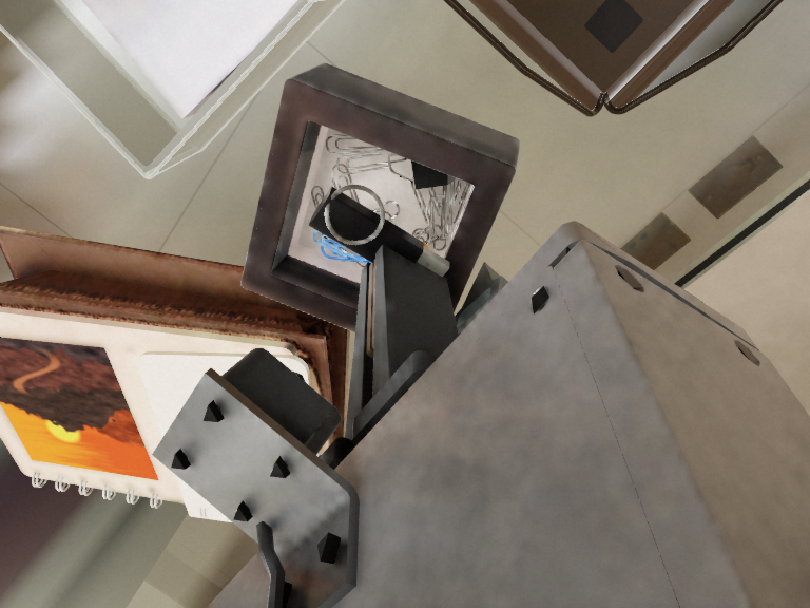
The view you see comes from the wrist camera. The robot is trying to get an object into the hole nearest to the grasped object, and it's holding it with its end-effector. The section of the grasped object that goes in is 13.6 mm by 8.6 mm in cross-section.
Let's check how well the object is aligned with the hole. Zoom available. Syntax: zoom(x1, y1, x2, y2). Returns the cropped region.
zoom(290, 110, 560, 380)
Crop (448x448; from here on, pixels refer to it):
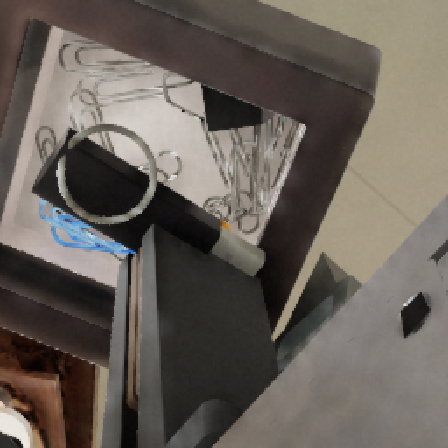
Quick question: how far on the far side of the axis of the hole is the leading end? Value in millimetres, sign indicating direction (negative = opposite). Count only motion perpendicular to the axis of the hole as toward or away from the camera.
-4.4
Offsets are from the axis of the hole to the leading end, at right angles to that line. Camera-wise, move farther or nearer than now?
Farther
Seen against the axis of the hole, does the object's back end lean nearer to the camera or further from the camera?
nearer
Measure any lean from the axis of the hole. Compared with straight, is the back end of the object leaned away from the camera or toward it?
Toward the camera
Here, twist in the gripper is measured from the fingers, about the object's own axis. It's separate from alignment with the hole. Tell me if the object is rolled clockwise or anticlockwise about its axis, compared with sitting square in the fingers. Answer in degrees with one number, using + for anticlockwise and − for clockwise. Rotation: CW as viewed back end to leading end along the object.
-1.0
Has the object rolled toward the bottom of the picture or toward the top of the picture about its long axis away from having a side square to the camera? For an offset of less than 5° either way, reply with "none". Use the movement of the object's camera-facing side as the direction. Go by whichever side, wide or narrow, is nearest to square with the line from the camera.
down
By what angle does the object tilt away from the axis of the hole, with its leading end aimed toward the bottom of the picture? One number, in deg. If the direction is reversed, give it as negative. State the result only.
-9.9
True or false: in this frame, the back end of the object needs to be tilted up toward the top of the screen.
True
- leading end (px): (248, 277)
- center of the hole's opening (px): (304, 327)
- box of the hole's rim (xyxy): [274, 290, 334, 365]
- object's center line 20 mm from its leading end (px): (167, 228)
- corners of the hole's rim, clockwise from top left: (281, 338), (334, 290), (329, 316), (274, 365)
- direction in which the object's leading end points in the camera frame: [0.83, 0.47, 0.30]
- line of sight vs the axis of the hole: 75.0°
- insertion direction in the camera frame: [0.75, 0.64, 0.18]
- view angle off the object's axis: 71.3°
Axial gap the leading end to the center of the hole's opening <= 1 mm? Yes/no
no
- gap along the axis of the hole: 17.4 mm
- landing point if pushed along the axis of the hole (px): (309, 330)
